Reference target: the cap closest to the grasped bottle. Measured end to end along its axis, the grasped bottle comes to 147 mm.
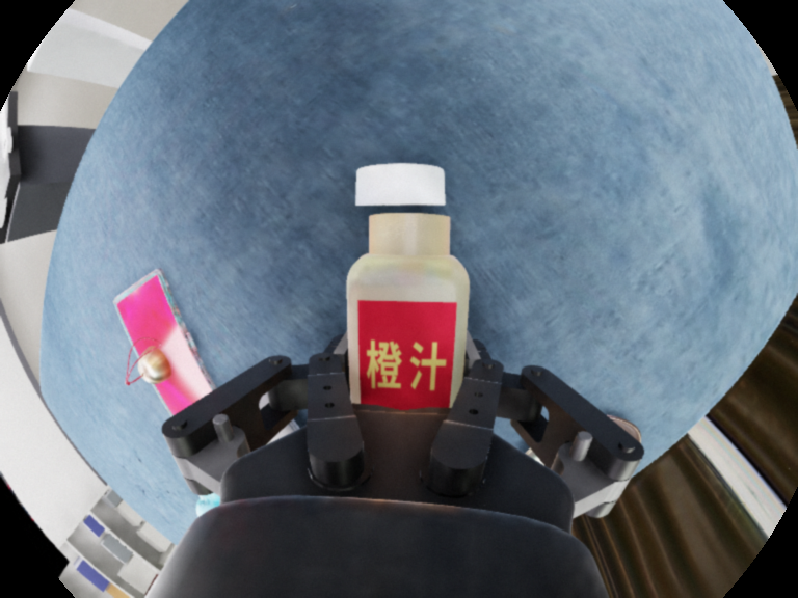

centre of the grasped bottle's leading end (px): (409, 216)
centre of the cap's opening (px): (400, 204)
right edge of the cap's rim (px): (440, 204)
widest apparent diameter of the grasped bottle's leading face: 81 px
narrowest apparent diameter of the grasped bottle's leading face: 7 px
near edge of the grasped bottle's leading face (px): (410, 212)
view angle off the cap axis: 90 deg
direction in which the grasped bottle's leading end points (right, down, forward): [0.01, -0.98, -0.18]
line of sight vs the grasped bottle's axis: 85 deg
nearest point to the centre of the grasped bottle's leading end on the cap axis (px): (400, 216)
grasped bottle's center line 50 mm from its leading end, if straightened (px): (409, 324)
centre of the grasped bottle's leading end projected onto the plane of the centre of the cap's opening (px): (409, 204)
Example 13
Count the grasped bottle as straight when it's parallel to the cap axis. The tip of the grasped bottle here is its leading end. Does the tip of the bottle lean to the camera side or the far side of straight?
It leans to the far side, by 7°.
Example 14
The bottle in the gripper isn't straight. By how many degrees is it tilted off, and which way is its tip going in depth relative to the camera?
7°, tip away from the camera
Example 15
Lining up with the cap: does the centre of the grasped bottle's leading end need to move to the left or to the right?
left
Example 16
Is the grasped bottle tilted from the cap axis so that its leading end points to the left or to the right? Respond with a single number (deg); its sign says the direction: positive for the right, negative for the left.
1
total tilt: 7 deg
